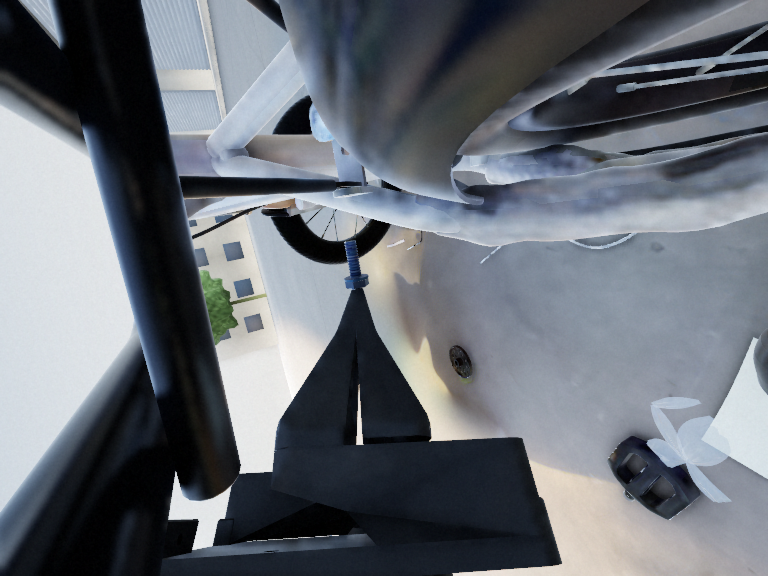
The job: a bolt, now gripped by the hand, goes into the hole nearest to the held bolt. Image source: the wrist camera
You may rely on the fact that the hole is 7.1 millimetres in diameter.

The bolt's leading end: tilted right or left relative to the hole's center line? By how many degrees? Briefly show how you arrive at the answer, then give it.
Leading end at (349, 241)
20 mm back along its center line: (357, 282)
If it were straight, that would be at (357, 282)
The difference has a component of 0.2 px right
At about 2.08 px/mm, that's 0.2 / 2.08 = 0.1 mm
Its tail end leans asin(0.1 / 20) = 0° that way
Final answer: 0 degrees
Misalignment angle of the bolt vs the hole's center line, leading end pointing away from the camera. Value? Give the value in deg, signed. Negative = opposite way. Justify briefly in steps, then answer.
If it were straight, the bolt would be seen about 95° from end-on
It's seen about 95° from end-on
Its tail end leans 95 - 95 = 0°
Final answer: 0
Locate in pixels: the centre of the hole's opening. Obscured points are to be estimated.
(347, 195)
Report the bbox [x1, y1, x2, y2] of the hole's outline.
[339, 194, 355, 196]
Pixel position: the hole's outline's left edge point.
(339, 196)
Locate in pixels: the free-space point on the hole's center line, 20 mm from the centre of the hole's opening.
(354, 240)
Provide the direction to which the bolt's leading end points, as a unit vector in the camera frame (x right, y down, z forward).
[-0.15, -0.96, -0.24]
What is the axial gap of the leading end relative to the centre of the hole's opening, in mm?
20.3 mm
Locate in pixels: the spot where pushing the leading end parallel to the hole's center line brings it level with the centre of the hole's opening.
(342, 196)
